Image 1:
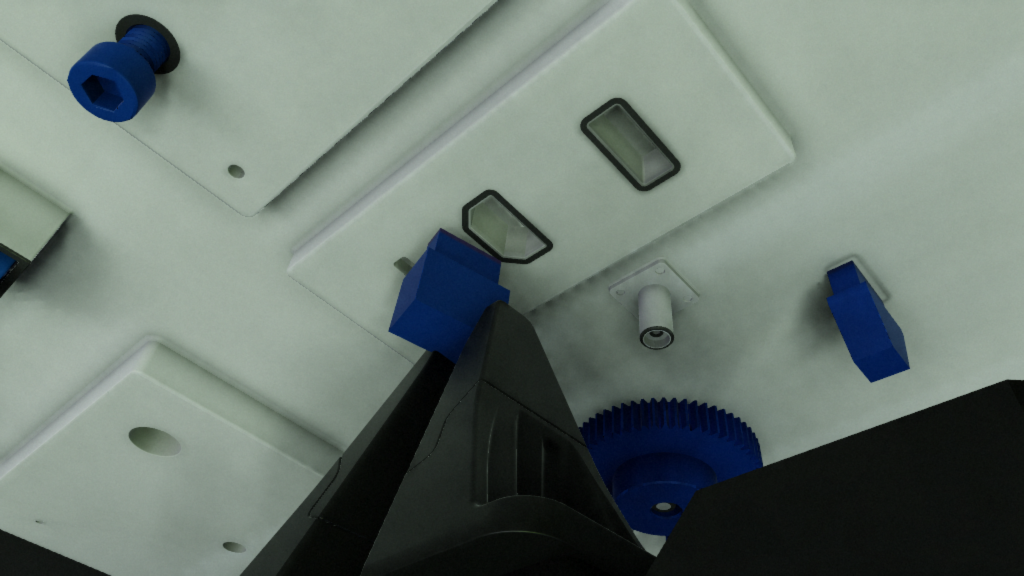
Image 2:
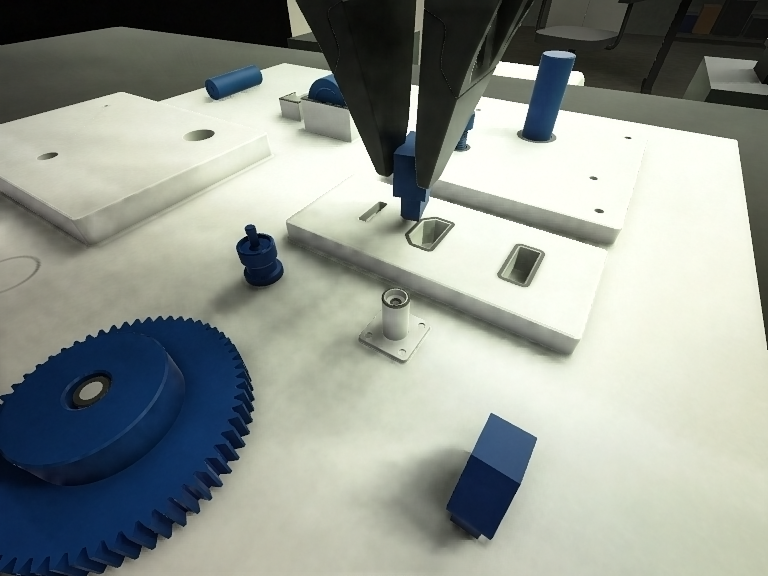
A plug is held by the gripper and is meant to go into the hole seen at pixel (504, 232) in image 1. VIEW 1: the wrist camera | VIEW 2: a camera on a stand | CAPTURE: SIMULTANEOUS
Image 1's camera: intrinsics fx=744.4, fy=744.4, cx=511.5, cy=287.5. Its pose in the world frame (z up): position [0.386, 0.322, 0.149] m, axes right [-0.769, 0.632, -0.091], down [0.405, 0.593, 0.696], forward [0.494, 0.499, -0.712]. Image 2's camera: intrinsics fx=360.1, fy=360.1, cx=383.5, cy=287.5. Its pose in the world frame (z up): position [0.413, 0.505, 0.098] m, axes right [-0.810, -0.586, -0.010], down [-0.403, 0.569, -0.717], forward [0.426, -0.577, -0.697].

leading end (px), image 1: [462, 255]
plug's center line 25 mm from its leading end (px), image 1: [446, 333]
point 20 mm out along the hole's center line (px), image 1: [495, 291]
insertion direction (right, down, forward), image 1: [0.09, -0.70, 0.71]
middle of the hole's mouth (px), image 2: [428, 232]
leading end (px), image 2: [414, 209]
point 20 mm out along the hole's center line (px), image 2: [432, 185]
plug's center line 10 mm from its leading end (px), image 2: [416, 186]
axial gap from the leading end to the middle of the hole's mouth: 5.5 mm
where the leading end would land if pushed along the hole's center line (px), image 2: [413, 220]
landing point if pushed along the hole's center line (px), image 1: [466, 239]
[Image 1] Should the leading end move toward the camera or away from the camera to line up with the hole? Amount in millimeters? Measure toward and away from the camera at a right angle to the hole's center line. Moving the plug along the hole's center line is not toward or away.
toward, 4.5 mm
